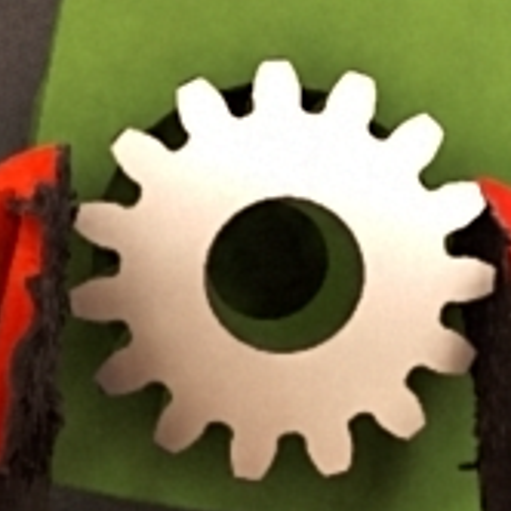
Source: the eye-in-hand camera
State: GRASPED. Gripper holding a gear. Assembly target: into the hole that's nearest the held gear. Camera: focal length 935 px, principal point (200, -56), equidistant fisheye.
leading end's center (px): (267, 260)
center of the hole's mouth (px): (265, 255)
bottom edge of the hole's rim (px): (265, 421)
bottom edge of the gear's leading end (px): (267, 427)
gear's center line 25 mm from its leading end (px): (284, 274)
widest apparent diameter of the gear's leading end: 340 px
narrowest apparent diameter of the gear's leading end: 332 px
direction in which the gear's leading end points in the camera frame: [0.01, 0.28, 0.96]
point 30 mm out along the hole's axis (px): (278, 294)
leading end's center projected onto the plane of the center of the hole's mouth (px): (266, 258)
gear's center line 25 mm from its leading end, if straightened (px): (278, 293)
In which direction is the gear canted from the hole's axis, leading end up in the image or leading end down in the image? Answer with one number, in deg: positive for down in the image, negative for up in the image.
+4
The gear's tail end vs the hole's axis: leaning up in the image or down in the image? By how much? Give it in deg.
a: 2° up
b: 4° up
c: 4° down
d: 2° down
b
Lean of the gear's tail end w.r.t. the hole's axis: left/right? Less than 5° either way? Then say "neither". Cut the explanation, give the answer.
neither
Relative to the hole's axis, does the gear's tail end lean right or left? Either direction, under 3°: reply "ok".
ok
